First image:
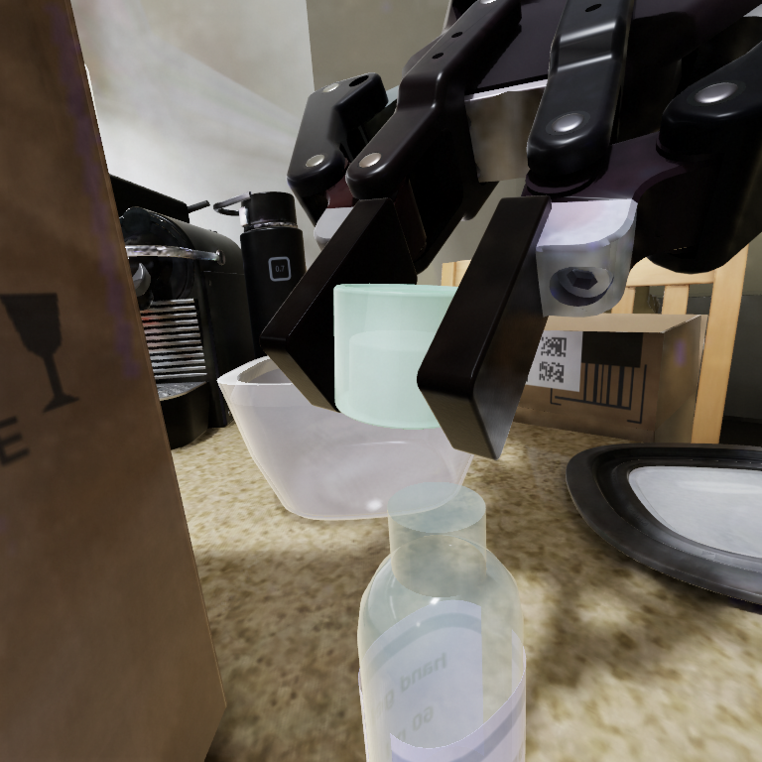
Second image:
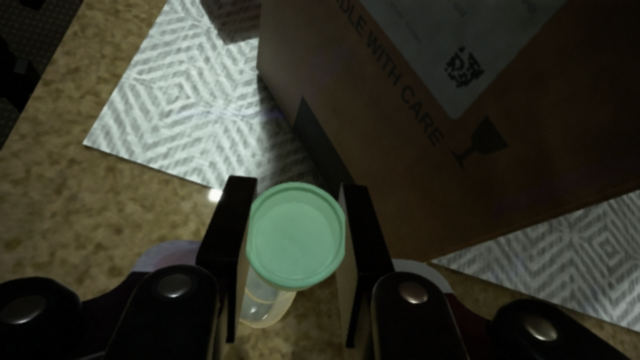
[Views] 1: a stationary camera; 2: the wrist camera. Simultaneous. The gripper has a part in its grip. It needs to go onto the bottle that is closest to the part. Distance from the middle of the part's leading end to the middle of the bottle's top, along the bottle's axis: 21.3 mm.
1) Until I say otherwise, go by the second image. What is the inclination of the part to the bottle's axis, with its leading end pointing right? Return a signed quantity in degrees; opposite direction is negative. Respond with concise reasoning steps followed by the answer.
Leading end at (291, 246)
20 mm back along its center line: (296, 232)
If it were straight, that would be at (305, 231)
The difference has a component of 9.5 px left
At about 4.25 px/mm, that's 9.5 / 4.25 = 2.2 mm
Its rear end leans asin(2.2 / 20) = 6° that way, so its leading end points right
=> 6

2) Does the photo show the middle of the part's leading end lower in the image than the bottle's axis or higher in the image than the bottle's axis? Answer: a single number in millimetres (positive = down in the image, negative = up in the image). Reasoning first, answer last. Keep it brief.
Leading end at (291, 246), bottle at (271, 271)
Gap along the axis ≈ 21.3 mm
Pushed straight on, it lands at (281, 257)
Its miss has a component of 14.2 px up in the image
Scale that way ≈ 3.05 px/mm
Offset = 14.2 / 3.05 = 4.7 mm
=> -4.7

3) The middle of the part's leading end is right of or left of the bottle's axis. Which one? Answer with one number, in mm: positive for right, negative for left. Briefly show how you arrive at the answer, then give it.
Leading end at (291, 246), bottle at (271, 271)
Gap along the axis ≈ 21.3 mm
Pushed straight on, it lands at (281, 257)
Its miss has a component of 9.3 px right
Scale that way ≈ 2.99 px/mm
Offset = 9.3 / 2.99 = 3.1 mm
=> 3.1
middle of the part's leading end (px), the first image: (403, 404)
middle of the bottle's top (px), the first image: (435, 504)
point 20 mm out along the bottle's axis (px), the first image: (431, 406)
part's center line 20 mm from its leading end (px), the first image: (409, 290)
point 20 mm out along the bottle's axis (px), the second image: (279, 263)
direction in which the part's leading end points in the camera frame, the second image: [-0.12, 0.34, 0.93]
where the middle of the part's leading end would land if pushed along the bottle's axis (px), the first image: (410, 512)

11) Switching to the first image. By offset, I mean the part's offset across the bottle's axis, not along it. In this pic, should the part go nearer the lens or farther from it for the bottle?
Farther

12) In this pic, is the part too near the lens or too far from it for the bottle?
Too near
